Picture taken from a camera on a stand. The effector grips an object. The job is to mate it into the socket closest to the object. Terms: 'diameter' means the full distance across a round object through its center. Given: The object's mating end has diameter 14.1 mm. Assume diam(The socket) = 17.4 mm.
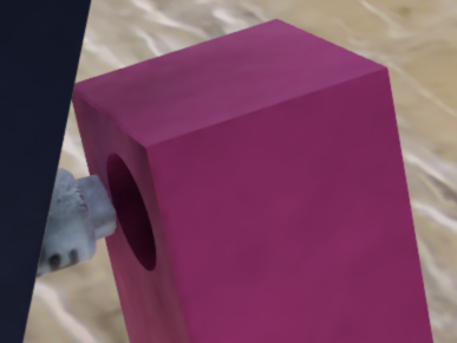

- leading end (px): (107, 203)
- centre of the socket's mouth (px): (130, 211)
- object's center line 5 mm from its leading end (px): (74, 213)
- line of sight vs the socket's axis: 76°
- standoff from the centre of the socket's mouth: 1 mm
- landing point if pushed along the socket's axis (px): (117, 199)
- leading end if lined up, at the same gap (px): (121, 215)
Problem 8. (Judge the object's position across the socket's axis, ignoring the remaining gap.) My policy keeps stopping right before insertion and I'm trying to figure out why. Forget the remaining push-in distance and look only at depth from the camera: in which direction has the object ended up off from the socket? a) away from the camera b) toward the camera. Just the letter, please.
a
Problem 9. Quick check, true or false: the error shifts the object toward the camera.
False
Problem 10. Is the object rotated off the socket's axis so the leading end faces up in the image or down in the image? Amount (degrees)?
0°
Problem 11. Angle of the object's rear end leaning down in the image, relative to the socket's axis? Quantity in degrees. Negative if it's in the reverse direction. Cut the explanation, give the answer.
0
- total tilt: 1°
